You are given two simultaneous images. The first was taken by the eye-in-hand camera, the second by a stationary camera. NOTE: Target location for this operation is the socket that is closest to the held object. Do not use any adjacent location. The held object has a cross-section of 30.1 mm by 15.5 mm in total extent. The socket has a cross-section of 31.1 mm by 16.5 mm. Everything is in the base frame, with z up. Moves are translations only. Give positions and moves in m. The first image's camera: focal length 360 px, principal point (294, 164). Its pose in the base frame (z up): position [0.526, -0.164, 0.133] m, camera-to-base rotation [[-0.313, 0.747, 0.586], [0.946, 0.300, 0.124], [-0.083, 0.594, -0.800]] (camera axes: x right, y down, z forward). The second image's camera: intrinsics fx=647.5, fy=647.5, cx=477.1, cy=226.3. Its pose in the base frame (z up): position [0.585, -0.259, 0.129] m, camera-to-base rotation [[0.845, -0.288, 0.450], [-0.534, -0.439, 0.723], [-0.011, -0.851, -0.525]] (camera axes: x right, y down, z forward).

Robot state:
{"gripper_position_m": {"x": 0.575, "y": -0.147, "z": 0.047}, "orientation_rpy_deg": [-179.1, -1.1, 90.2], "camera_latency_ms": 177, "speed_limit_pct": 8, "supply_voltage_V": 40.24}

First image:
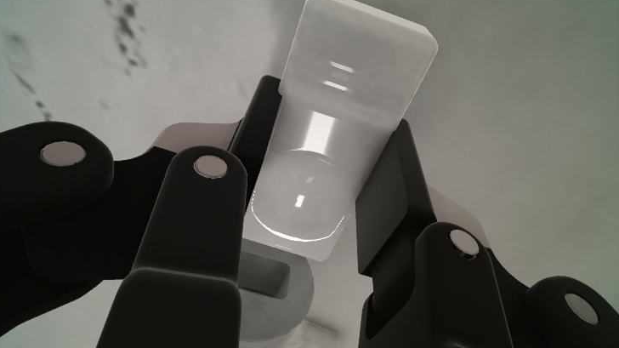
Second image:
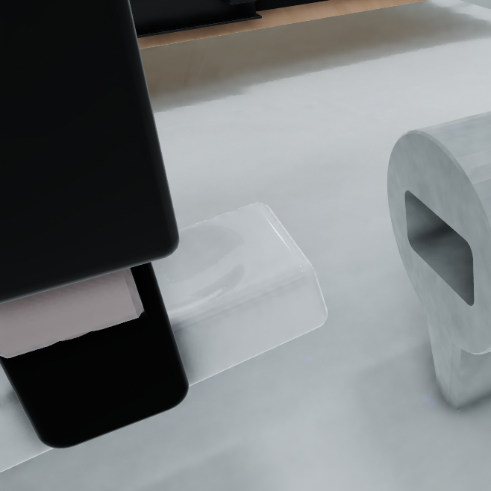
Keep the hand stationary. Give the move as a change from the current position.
{"x": 0.000, "y": 0.000, "z": 0.000}
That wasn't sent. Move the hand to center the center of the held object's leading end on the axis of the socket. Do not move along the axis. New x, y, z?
{"x": 0.575, "y": -0.151, "z": 0.041}
